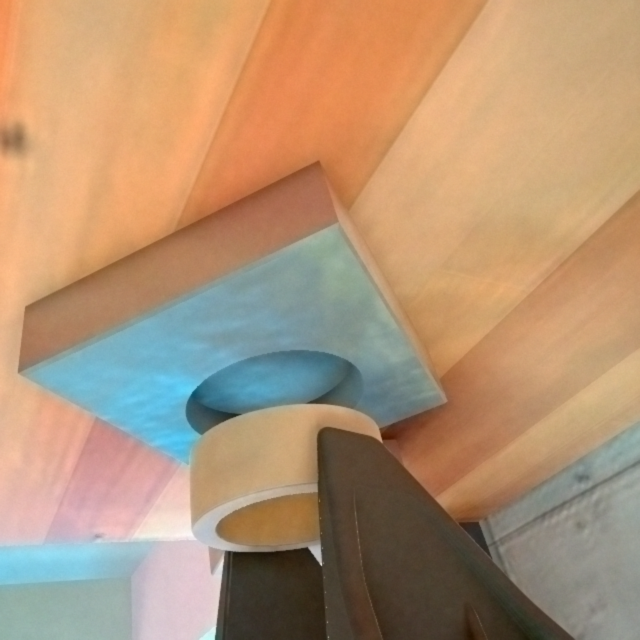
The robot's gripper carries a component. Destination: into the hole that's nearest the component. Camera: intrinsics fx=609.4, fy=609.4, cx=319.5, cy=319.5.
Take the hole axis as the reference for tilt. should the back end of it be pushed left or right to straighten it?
right

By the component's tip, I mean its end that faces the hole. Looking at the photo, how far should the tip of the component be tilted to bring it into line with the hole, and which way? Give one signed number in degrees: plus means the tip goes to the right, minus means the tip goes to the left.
-3°

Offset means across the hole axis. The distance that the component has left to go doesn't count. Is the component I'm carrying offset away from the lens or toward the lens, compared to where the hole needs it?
It's offset toward the lens.

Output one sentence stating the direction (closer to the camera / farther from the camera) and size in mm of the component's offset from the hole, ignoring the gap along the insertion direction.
The component is 3.5 mm closer to the camera.

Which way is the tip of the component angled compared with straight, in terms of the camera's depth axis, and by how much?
Toward the camera, 2°

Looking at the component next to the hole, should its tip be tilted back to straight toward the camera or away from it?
Its tip should be tilted back away from the camera.

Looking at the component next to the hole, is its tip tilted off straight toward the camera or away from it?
Its tip is tilted off toward the camera.
